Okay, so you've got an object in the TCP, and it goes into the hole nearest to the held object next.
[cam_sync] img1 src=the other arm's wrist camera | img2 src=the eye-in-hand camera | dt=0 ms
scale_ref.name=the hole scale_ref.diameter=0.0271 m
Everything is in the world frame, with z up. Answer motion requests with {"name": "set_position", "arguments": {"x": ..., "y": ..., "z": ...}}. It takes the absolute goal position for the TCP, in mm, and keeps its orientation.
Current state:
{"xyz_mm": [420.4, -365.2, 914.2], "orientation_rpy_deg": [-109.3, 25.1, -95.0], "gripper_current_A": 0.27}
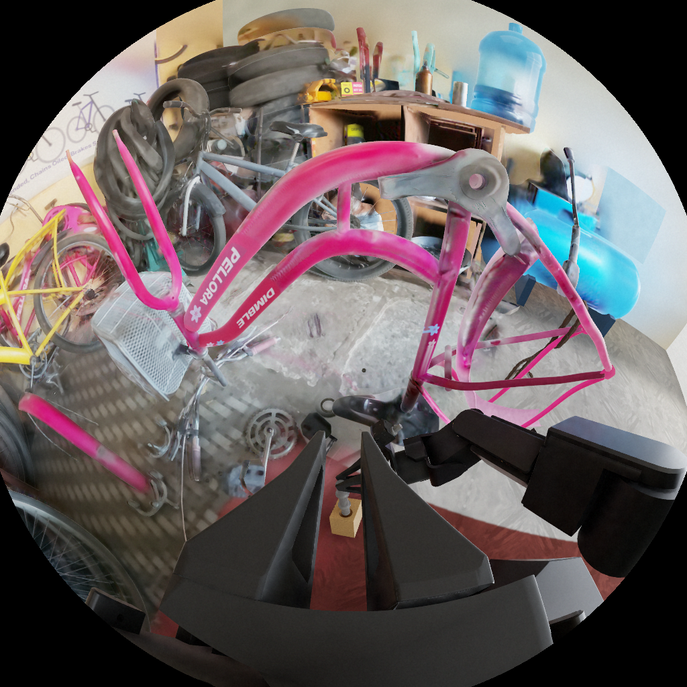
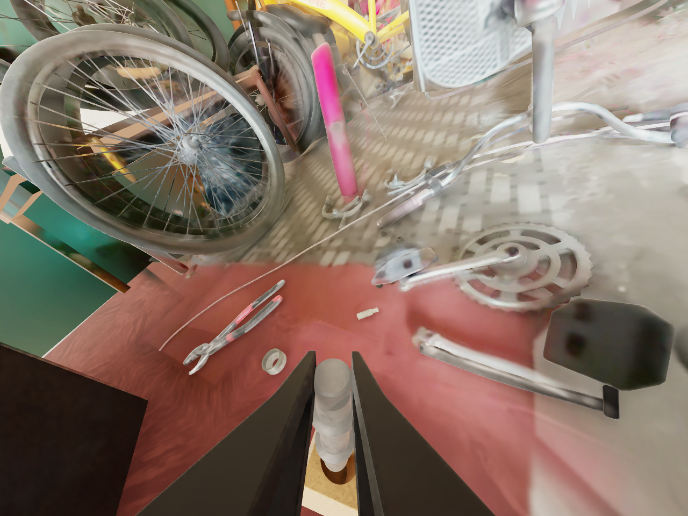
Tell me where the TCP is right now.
[420.4, -365.2, 914.2]

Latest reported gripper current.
0.27 A
